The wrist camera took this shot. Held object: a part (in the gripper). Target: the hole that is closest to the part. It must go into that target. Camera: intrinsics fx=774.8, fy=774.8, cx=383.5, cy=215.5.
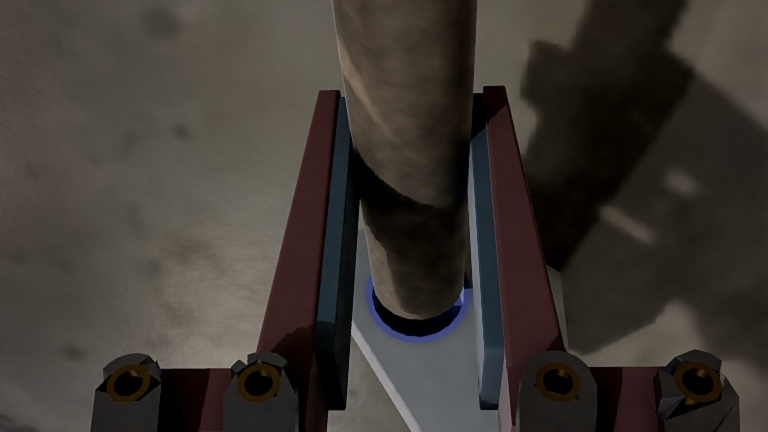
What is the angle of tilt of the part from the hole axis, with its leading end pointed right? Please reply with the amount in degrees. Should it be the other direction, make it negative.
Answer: -1.3
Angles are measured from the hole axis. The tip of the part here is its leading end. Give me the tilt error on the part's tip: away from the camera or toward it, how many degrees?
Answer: Toward the camera, 5.7°
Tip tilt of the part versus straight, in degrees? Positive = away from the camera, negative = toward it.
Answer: -5.7°
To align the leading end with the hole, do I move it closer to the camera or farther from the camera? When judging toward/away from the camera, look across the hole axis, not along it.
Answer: farther
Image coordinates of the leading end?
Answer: [418, 280]
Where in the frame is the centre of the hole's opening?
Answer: [417, 292]
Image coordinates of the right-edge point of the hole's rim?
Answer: [464, 287]
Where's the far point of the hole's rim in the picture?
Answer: [413, 250]
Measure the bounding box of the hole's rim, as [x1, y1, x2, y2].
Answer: [372, 250, 463, 336]
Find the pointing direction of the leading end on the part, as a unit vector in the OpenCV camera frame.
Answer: [0.06, 0.52, 0.85]
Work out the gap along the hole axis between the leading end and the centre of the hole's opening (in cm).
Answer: 1.32
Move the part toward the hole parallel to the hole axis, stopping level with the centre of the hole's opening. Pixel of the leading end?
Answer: [420, 298]
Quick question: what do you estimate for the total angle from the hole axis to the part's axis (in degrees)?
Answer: 5.8
